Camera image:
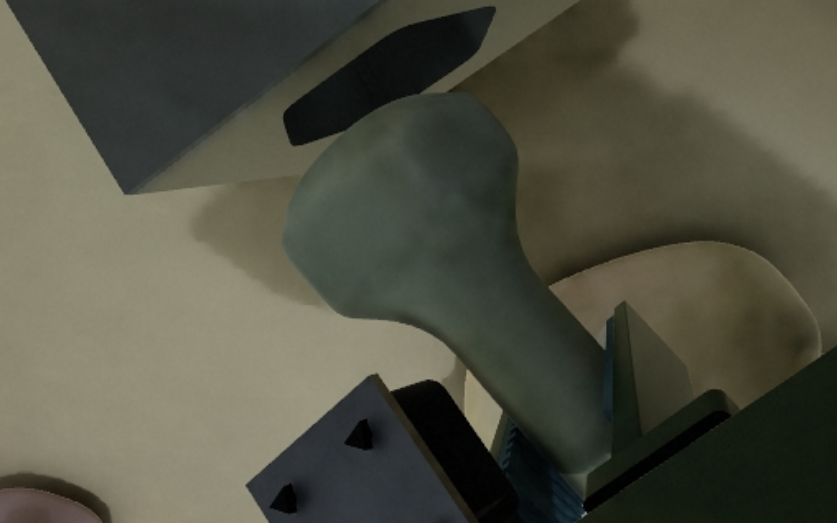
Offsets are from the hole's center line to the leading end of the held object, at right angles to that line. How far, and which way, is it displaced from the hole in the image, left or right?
16 mm left
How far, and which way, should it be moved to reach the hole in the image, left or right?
16 mm right
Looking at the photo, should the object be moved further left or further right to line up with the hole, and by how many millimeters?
Further right, 16 mm
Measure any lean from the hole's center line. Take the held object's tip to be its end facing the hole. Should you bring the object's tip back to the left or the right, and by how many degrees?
The right, 11°
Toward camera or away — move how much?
12 mm away from the camera.
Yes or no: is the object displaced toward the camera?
Yes
